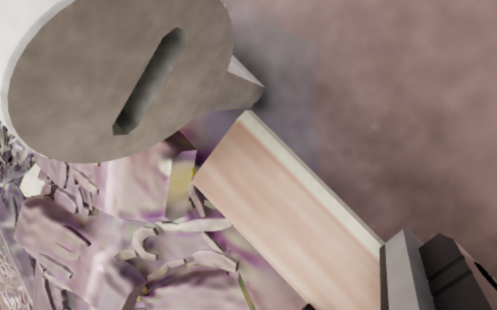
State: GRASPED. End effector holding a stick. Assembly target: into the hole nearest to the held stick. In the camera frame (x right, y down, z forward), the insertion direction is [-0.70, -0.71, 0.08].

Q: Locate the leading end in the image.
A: (220, 147)
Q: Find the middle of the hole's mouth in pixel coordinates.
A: (149, 86)
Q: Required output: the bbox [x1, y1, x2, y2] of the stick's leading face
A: [191, 110, 251, 181]
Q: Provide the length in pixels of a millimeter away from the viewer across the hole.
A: 3.5
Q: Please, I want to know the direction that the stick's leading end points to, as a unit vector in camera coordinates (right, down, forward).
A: [-0.71, -0.71, 0.07]
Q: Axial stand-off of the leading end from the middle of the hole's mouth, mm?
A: 12.1 mm
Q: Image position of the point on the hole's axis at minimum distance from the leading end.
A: (191, 129)
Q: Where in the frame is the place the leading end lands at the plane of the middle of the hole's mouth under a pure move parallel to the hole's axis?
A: (187, 114)
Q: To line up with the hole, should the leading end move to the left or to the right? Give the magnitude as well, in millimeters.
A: 1.8 mm left
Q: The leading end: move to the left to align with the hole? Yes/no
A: yes
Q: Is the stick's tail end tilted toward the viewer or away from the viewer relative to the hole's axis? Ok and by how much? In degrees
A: 0.6 deg away
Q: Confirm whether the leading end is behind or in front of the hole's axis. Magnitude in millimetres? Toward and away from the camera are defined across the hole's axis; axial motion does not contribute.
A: 17.6 mm behind
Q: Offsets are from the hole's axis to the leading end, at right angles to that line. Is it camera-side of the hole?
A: No.
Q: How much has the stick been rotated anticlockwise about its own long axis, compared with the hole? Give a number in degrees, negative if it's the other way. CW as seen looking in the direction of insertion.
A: +0.8
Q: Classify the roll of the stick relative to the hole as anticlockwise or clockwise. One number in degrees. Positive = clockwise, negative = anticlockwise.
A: -0.8
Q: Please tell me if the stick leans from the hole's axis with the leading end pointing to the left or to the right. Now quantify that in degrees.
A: 0.2 deg left
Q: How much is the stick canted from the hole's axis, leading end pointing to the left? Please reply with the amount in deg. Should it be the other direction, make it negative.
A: +0.2
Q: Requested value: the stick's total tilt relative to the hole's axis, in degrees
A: 0.7
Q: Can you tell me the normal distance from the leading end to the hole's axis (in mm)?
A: 17.7
